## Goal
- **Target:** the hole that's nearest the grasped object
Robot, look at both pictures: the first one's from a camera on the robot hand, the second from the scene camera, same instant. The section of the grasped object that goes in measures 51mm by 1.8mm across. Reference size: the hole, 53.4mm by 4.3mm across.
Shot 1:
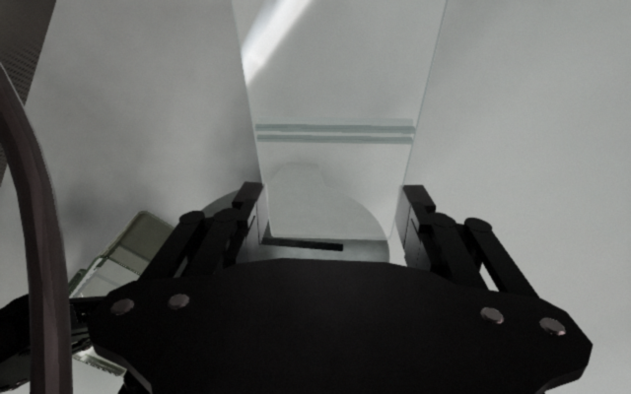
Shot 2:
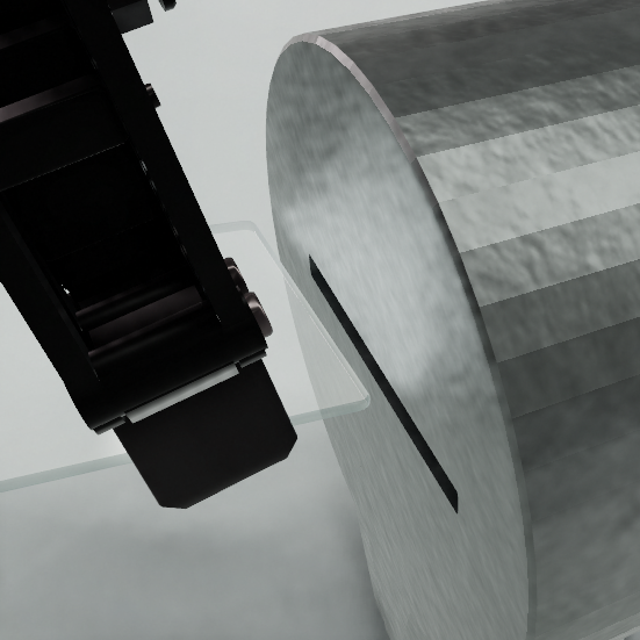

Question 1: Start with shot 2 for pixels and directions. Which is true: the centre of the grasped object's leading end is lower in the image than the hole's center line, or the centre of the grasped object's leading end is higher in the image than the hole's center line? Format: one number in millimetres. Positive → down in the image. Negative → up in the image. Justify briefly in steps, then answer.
Leading end at (308, 304), hole at (376, 371)
Gap along the axis ≈ 2.5 mm
Pushed straight in, it lands at (324, 300)
Its miss has a component of 83.1 px up in the image
Scale that way ≈ 6.89 px/mm
Offset = 83.1 / 6.89 = 12.1 mm
Answer: -12.1
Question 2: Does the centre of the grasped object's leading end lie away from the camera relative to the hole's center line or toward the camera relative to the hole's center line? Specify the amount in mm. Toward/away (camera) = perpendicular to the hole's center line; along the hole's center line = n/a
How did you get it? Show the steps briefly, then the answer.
Shot 2: leading end at (308, 304), hole at (376, 371)
Shot 1: leading end at (330, 237), hole at (281, 242)
Let g be the gap along the axis, d the offset away from shot 2's camera, and s the offset downward in shot 2
s ≈ -12.1 mm
In shot 2 it looks 6.6 mm out along the axis: 0.97 g + 0.25 d + 0.01 s = 6.6
In shot 1 it looks 21.1 mm across the axis (right is positive): 0.88 d - 0.48 s = 21.1
Solving: g = 2.5 mm, d = 17.4 mm
Answer: away, 17.4 mm
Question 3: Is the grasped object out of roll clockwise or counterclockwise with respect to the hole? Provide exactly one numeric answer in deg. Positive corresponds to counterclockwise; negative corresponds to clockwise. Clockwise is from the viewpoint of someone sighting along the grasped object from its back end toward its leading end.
4
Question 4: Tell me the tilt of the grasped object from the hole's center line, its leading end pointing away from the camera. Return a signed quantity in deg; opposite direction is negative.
5
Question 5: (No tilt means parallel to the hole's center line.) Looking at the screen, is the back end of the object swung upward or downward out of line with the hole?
upward
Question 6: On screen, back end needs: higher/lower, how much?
Lower, 5°
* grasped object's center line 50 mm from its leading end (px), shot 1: (333, 143)
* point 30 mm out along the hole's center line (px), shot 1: (276, 187)
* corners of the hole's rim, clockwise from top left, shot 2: (308, 252), (458, 493), (458, 516), (310, 274)
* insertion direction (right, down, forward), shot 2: [0.86, -0.27, 0.43]
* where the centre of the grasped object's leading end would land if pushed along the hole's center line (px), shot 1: (330, 241)
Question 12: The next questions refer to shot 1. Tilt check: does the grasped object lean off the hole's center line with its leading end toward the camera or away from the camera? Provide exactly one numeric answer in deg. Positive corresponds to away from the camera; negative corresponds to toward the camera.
7
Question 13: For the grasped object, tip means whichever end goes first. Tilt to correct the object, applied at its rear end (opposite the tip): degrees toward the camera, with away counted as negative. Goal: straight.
-7°
